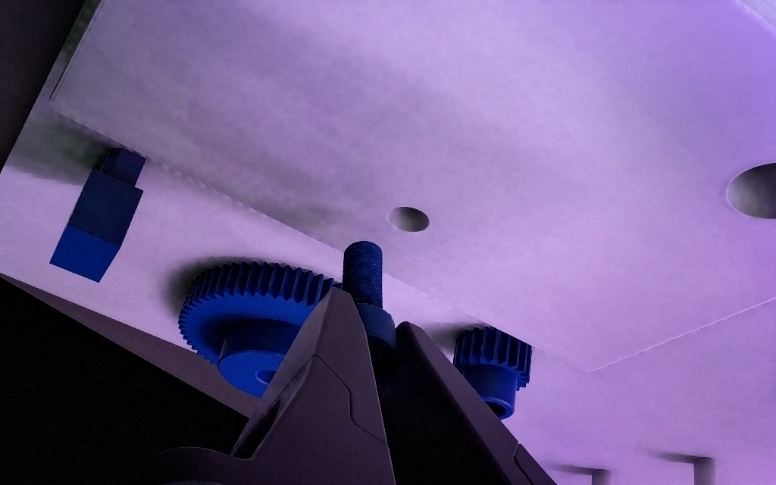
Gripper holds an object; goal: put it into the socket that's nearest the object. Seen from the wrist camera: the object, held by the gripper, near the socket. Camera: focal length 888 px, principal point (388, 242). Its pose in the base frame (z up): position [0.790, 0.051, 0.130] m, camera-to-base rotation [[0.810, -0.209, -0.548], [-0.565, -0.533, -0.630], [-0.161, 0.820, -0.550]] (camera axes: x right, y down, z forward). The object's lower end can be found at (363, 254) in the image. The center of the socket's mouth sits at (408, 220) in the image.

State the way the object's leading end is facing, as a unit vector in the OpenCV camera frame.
[0.00, -0.67, 0.74]

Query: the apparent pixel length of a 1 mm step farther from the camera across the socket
2.7

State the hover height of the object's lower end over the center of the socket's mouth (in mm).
11.1 mm

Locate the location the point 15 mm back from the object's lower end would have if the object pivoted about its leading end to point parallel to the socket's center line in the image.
(350, 316)

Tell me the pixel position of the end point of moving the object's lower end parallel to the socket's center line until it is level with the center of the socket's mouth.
(372, 212)

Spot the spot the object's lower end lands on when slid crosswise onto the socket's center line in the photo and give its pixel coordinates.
(400, 262)

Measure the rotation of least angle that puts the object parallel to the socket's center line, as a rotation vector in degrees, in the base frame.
[6, -16, 0]

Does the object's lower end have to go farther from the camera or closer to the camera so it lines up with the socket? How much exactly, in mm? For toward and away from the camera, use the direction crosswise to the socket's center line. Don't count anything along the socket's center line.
Farther, 0.3 mm

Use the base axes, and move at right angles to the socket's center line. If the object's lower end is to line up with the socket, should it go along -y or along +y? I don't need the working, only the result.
-y

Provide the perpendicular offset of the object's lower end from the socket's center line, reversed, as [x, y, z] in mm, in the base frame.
[5.8, -5.4, 0.0]

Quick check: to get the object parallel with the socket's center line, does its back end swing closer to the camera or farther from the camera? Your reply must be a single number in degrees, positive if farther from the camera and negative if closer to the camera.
15.0

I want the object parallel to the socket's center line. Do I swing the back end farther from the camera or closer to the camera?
Farther

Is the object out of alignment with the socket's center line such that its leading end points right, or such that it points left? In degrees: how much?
Left, 7.5°

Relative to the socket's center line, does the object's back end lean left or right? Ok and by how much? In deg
Right, 7.5°

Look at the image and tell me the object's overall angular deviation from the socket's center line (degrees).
16.7°
